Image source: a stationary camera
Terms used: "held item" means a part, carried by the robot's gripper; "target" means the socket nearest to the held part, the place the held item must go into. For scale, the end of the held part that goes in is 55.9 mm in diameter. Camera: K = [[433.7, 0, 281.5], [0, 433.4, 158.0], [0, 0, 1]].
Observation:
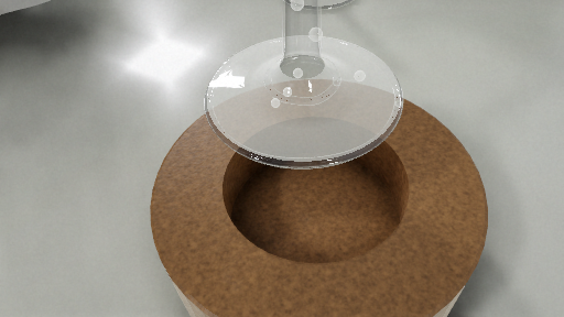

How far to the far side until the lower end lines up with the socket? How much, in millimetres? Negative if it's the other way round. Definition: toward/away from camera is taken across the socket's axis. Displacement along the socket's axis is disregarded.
-7.1
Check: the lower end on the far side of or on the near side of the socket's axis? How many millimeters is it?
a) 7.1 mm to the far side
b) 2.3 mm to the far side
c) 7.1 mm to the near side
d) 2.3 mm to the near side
a
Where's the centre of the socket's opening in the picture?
(314, 179)
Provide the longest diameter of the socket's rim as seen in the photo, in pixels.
187
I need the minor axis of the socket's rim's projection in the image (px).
146
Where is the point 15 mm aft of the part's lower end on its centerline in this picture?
(302, 52)
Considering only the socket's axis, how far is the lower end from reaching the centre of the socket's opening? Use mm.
28.9 mm
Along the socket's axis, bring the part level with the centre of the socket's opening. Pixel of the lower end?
(303, 163)
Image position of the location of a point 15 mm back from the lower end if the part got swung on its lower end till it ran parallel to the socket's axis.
(301, 52)
